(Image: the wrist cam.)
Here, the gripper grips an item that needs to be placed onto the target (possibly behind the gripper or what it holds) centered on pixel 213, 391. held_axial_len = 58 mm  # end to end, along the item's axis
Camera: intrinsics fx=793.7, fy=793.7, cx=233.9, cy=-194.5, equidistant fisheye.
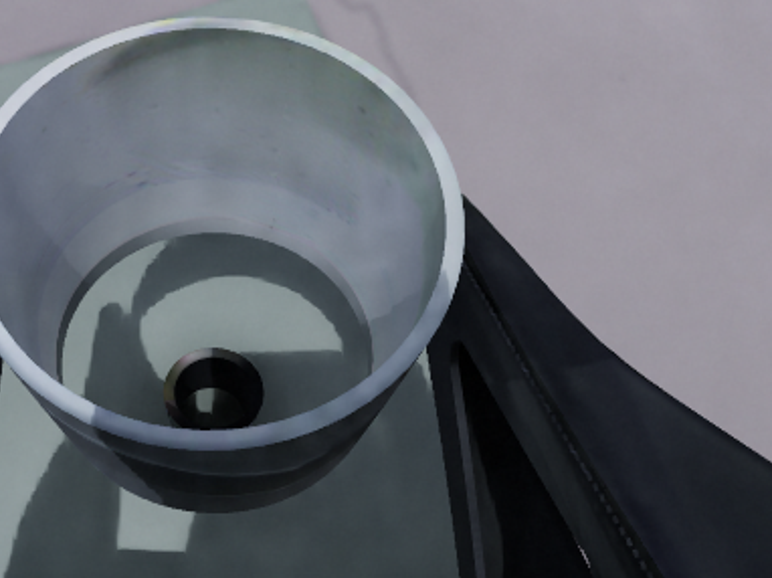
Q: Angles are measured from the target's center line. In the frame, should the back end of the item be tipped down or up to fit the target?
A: down

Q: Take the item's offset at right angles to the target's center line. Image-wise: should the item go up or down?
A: Down
